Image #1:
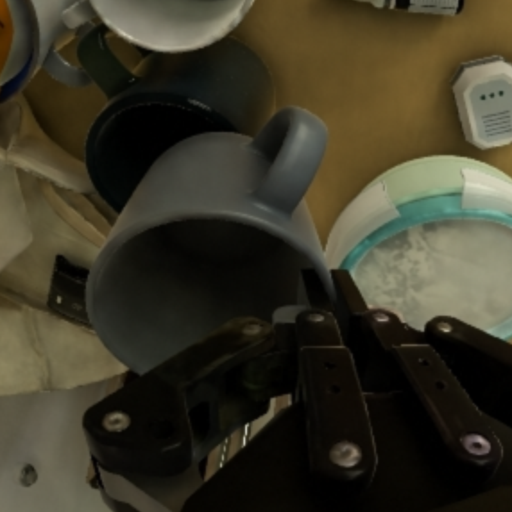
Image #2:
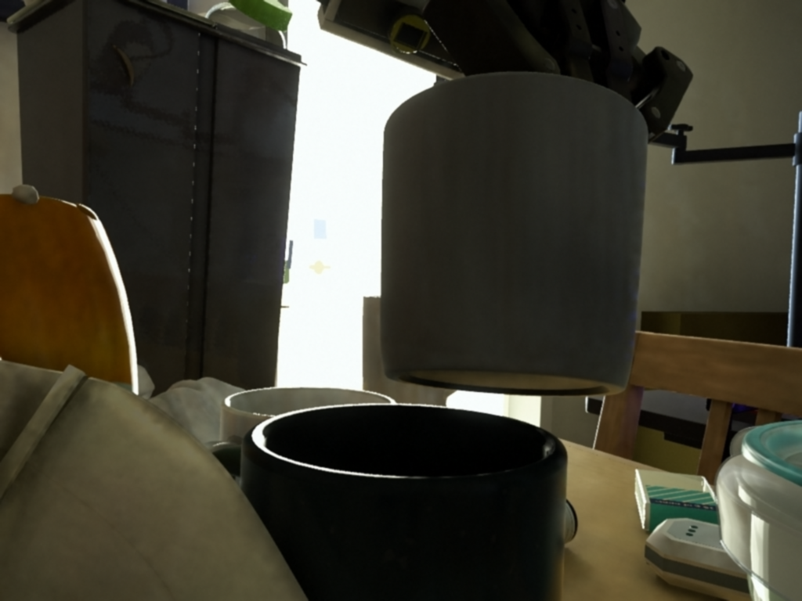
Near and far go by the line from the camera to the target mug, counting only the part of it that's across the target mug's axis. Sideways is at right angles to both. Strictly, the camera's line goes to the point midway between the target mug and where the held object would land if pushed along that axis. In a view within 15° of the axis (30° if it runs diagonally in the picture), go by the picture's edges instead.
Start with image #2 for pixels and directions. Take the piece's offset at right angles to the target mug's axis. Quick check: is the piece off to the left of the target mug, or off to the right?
It's off to the right.
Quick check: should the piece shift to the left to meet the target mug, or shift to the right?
It should shift to the left.
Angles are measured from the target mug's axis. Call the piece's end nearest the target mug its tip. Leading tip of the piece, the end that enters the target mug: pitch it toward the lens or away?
Away
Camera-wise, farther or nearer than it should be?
Farther
